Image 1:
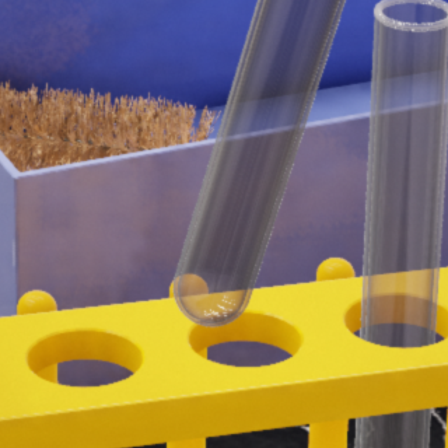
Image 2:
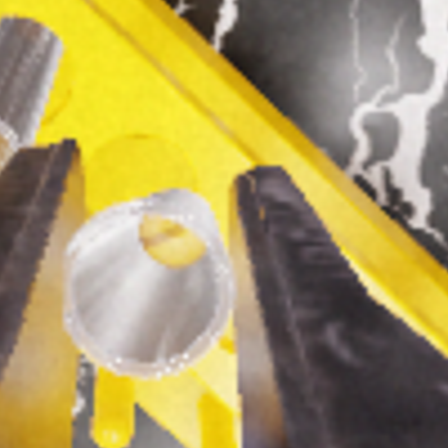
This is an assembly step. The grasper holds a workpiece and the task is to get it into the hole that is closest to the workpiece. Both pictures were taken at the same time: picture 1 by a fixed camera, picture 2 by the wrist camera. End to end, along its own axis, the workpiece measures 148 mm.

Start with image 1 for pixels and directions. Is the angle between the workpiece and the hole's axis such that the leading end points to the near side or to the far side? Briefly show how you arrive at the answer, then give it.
If it were straight, the workpiece would be seen about 61° from end-on
It's seen about 56° from end-on
Its back end leans 61 - 56 = 5° to the near side, so its leading end points to the far side
Final answer: far side

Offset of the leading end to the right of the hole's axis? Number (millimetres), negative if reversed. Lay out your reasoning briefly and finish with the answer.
Leading end at [202, 318], hole at [245, 337]
Gap along the axis ≈ 5.9 mm
Pushed straight in, it lands at [202, 345]
Its miss has a component of 43.0 px left
Scale that way ≈ 5.14 px/mm
Offset = 43.0 / 5.14 = 8.4 mm
Final answer: -8.4

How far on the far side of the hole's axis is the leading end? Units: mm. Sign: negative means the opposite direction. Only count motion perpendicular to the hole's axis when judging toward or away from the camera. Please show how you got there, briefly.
Image 1: leading end at [202, 318], hole at [245, 337]
Image 2: leading end at [176, 229], hole at [138, 191]
Let g be the gap along the axis, d the offset away from image 1's camera, and s the offset to the right in image 1
s ≈ -8.4 mm
In image 1 it looks 3.5 mm out along the axis: 0.87 g + 0.49 d = 3.5
In image 2 it looks 7.2 mm across the axis (right is positive): -0.84 d - 0.54 s = 7.2
Solving: g = 5.8 mm, d = -3.2 mm
Final answer: -3.2
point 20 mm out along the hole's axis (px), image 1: [248, 247]
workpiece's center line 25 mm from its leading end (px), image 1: [235, 213]
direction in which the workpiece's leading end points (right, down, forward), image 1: [-0.28, 0.82, 0.51]
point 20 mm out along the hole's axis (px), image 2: [137, 221]
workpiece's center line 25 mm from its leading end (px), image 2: [173, 234]
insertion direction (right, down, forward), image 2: [-0.03, -0.22, 0.98]
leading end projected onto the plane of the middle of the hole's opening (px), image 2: [175, 220]
